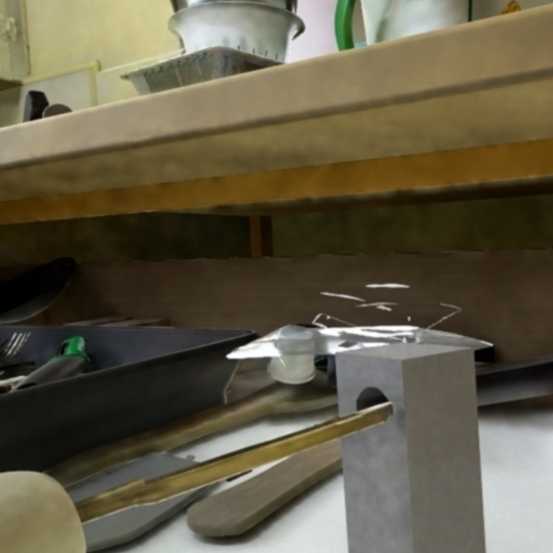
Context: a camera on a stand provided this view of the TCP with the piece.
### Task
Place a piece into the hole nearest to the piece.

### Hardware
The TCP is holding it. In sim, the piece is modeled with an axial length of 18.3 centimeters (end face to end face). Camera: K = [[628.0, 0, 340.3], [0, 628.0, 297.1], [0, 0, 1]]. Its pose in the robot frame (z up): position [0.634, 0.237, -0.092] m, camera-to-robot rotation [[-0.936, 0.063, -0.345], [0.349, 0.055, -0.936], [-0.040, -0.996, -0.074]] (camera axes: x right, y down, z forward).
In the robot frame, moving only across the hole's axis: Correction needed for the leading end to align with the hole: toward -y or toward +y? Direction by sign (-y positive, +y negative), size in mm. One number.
8
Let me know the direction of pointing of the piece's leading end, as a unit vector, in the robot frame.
[-0.95, -0.30, 0.11]
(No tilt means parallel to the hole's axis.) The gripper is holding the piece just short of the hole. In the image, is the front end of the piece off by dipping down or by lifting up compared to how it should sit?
up
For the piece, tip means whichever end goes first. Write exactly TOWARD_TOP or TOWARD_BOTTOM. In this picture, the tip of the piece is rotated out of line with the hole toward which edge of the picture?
TOWARD_TOP
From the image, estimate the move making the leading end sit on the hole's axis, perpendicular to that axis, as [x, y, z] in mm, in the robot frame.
[2.0, -8.0, -1.3]
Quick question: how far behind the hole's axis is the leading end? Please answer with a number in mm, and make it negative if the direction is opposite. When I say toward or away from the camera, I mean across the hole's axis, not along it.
-8
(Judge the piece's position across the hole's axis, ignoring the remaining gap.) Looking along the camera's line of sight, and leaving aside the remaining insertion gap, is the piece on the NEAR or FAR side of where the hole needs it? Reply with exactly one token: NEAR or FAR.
NEAR
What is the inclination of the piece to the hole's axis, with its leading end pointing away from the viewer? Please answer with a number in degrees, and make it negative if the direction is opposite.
1.2
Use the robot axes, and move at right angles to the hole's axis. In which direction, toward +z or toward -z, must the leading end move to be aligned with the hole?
-z
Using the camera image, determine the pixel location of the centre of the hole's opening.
[373, 402]
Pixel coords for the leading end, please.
[391, 403]
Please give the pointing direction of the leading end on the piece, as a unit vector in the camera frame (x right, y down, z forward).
[0.78, -0.19, 0.60]
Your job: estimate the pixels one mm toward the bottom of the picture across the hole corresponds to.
4.2
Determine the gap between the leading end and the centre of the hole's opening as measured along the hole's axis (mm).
1 mm
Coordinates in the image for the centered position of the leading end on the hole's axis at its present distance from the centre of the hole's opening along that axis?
[369, 402]
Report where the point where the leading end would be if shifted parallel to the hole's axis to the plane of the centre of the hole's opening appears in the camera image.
[395, 402]
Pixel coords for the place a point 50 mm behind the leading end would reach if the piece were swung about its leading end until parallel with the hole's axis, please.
[179, 449]
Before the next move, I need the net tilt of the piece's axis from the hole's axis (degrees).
7.4°
